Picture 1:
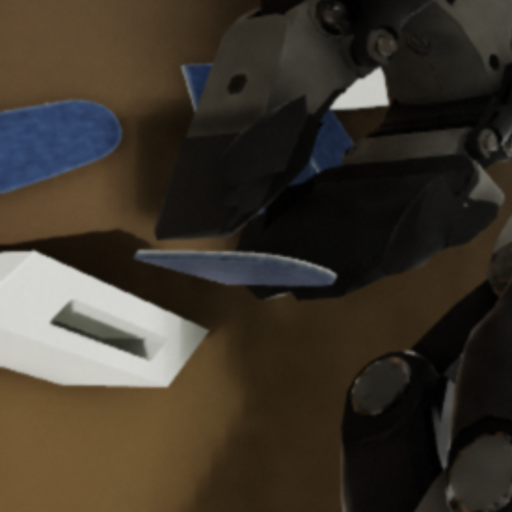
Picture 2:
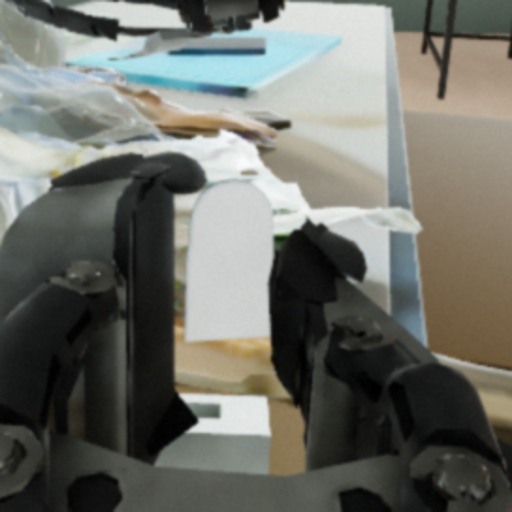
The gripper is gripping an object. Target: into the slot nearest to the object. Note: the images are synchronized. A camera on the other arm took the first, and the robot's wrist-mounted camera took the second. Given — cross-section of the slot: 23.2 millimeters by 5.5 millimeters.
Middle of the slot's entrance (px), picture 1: [113, 331]
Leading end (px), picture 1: [184, 268]
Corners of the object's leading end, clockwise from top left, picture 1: [137, 249], [230, 276], [225, 284], [131, 258]
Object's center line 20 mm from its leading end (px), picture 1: [254, 269]
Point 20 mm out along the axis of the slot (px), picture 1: [180, 331]
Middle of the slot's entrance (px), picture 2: [174, 409]
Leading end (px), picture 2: [227, 337]
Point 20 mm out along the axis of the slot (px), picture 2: [174, 339]
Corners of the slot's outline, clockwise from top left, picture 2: [129, 400], [221, 403], [221, 418], [125, 415]
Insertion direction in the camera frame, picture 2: [-0.02, 0.96, 0.30]
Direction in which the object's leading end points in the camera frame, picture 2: [-0.03, 0.97, 0.25]
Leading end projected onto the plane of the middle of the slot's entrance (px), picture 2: [224, 436]
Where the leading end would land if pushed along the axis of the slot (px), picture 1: [93, 271]
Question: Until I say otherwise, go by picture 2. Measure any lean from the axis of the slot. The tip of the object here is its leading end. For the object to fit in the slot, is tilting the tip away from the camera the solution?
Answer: Yes
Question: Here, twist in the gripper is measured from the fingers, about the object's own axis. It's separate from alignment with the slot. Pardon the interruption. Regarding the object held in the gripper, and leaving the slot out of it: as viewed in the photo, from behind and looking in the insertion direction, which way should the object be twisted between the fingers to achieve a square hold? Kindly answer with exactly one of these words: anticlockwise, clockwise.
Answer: clockwise
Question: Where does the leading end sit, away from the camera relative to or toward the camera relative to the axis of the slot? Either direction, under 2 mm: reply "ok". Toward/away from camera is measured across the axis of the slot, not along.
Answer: Toward
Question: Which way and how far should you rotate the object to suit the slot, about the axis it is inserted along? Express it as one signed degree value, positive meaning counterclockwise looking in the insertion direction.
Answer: -11°
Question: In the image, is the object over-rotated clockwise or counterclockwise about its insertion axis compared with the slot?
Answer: counterclockwise
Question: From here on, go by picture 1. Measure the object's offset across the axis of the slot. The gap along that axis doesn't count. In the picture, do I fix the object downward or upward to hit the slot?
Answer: Fix it downward in the picture.
